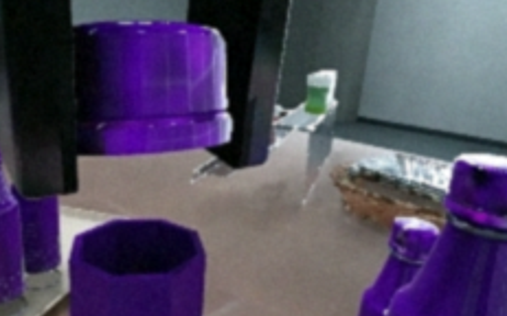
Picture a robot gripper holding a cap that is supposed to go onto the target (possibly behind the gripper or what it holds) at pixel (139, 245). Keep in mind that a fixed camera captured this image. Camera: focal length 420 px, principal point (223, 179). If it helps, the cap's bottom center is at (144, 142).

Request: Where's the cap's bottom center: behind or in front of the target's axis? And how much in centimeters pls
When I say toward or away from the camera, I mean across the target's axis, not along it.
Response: Behind, 0.2 cm
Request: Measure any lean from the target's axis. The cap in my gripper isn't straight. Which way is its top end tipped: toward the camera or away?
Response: Away from the camera.
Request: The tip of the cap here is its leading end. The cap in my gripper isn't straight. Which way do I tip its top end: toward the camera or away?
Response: Toward the camera.
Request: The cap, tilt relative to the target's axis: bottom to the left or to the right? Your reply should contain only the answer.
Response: Right
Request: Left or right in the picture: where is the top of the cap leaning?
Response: Left
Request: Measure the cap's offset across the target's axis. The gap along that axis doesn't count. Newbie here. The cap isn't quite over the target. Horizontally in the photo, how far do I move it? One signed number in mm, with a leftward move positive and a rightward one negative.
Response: +1 mm
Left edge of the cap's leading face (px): (52, 148)
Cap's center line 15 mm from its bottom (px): (136, 49)
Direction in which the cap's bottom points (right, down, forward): [0.04, 0.98, 0.21]
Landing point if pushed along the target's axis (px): (143, 239)
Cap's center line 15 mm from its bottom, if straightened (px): (145, 48)
